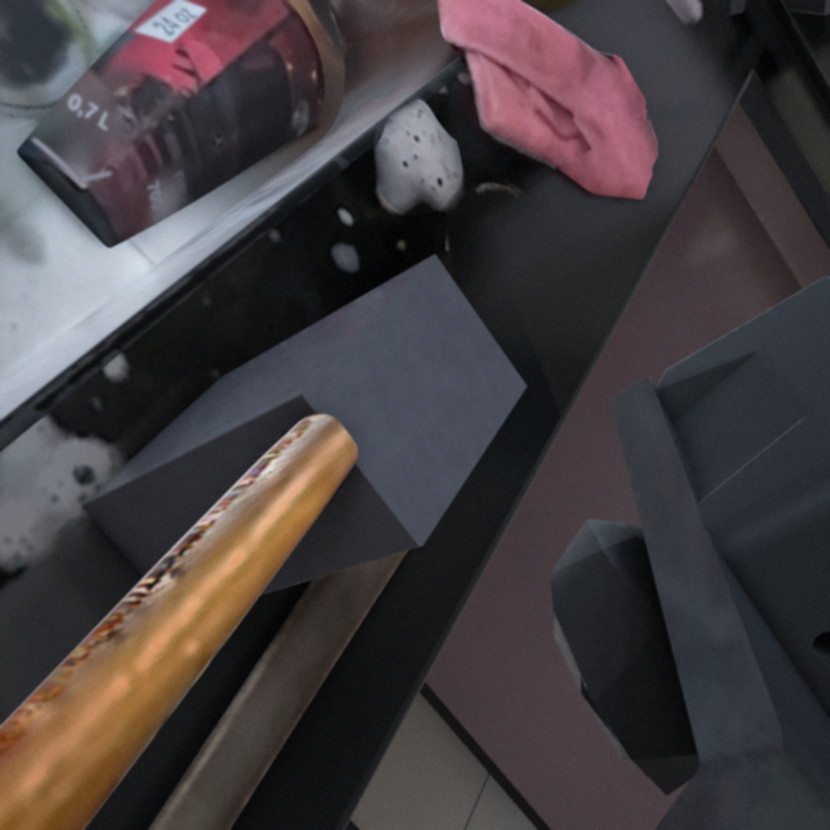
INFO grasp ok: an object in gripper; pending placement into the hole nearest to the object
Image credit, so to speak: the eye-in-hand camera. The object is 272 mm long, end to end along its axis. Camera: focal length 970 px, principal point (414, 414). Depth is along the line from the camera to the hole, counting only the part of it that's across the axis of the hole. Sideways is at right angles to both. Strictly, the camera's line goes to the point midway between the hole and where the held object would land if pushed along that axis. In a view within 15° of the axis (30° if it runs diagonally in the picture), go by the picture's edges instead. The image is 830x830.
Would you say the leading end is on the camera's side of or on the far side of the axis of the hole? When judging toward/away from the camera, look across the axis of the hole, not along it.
Camera's side

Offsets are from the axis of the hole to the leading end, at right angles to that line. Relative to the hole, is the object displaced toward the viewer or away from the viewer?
Toward the viewer

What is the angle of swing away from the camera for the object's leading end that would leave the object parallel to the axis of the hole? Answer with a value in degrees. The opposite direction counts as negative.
1

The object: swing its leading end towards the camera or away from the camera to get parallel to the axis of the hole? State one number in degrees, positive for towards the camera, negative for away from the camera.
-1
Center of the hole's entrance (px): (309, 464)
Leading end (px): (332, 435)
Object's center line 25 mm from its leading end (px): (248, 534)
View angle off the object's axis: 50 degrees
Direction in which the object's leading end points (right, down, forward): [0.44, -0.57, 0.70]
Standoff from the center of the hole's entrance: 0.2 mm
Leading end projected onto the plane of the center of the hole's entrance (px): (333, 435)
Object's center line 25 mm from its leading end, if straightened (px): (249, 532)
